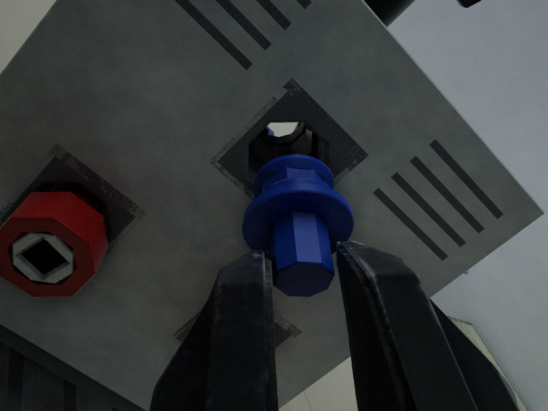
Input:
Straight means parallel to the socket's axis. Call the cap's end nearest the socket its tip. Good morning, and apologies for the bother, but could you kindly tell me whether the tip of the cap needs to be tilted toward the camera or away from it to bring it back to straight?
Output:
Away
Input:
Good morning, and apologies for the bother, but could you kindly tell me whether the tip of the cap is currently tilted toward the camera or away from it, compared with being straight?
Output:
Toward
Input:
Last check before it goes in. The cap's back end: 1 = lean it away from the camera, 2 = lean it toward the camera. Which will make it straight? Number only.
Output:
2
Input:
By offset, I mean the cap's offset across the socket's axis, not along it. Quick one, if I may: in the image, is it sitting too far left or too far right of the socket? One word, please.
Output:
right
